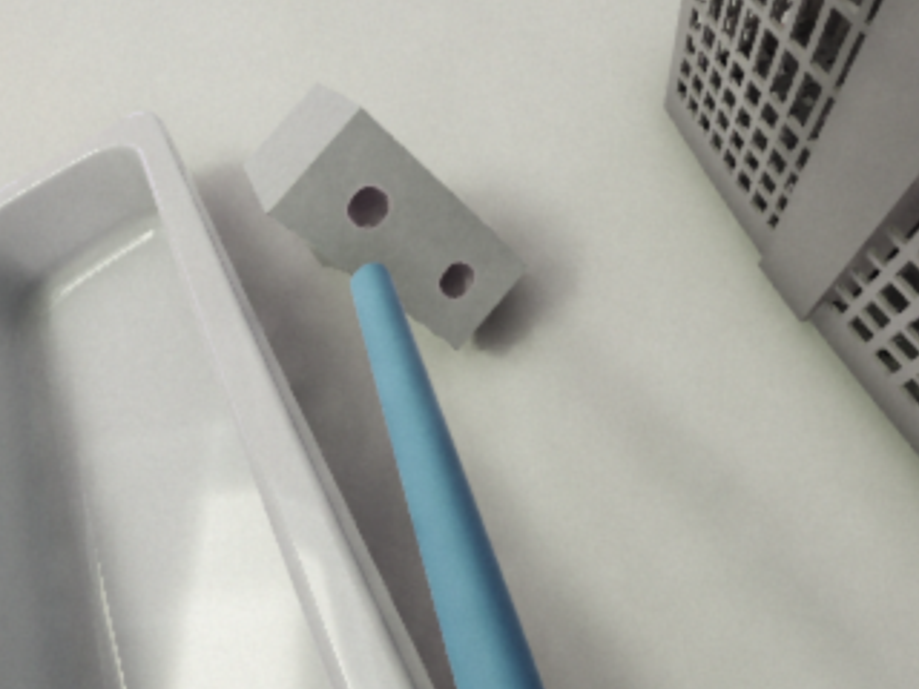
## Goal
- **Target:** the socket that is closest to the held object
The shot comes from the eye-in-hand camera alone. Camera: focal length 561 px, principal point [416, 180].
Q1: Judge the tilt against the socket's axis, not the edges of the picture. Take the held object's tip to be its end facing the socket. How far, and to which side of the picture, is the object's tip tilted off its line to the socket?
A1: 9° to the right
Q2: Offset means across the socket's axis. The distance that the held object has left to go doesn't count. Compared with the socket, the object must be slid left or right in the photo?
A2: Right
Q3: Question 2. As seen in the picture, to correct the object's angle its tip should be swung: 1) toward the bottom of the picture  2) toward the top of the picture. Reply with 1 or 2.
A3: 1
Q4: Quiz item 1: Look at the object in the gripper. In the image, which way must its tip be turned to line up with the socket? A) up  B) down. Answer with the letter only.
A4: B
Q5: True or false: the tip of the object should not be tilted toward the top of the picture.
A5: True
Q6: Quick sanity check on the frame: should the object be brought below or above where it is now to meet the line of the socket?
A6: Above
